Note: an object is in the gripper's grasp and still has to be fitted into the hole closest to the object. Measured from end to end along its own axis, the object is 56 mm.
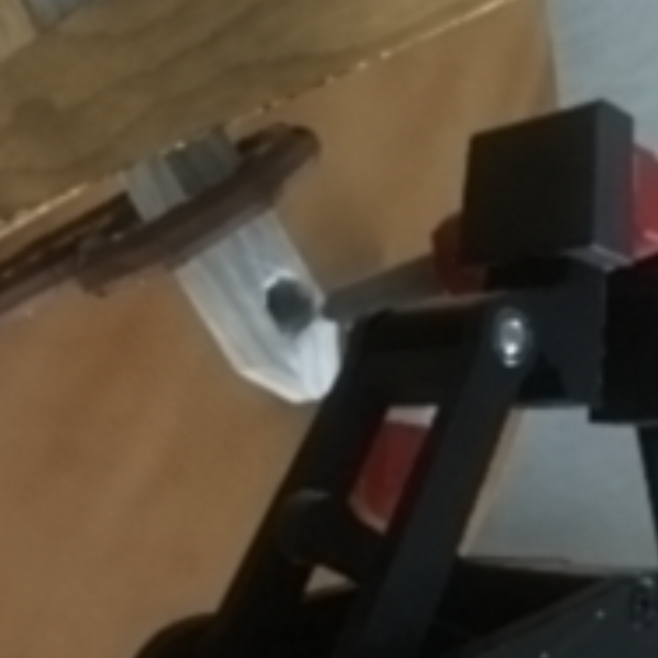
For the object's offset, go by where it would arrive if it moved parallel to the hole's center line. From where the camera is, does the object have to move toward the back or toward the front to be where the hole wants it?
front

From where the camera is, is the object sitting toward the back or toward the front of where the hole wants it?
back

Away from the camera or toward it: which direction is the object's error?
Away from the camera.

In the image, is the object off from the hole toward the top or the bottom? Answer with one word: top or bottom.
bottom

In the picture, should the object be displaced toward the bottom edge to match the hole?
No

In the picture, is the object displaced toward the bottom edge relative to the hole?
Yes

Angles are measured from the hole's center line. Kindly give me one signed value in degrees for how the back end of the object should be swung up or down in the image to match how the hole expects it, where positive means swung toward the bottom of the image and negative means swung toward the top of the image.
+5°
